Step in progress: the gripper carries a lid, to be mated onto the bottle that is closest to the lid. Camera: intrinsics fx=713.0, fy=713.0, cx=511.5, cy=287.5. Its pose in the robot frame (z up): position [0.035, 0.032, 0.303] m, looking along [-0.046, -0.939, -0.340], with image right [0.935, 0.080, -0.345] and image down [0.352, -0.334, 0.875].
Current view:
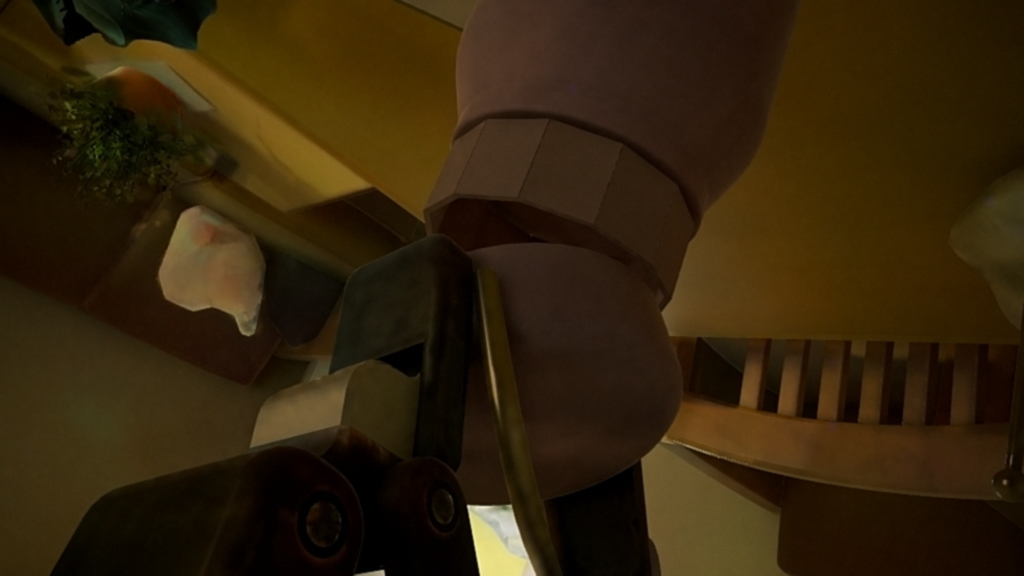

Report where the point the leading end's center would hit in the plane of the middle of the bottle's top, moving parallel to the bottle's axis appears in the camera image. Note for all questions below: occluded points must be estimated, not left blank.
(541, 267)

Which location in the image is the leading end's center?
(510, 349)

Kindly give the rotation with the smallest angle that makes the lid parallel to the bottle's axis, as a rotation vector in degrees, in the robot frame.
[23, -26, 0]

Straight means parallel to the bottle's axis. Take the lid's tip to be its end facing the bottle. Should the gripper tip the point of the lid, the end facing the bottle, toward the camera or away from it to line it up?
Toward the camera

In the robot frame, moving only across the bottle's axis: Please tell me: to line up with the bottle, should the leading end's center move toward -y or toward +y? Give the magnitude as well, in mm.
+y, 0.3 mm

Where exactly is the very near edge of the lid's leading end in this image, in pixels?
(518, 240)

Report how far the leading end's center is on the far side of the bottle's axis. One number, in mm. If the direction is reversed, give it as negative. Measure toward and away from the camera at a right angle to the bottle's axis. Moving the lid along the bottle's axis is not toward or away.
0.3

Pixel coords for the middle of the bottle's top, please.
(542, 267)

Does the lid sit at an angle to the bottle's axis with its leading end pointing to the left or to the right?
Left

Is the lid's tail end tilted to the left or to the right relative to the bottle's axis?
Right

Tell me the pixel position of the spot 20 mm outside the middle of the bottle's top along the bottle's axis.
(508, 355)

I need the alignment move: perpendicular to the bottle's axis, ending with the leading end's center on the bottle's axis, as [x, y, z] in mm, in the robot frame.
[0.1, 0.3, 0.0]

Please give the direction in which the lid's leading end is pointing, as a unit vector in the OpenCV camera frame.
[-0.14, -0.74, 0.66]

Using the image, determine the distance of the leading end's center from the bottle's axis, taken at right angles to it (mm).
0.3 mm
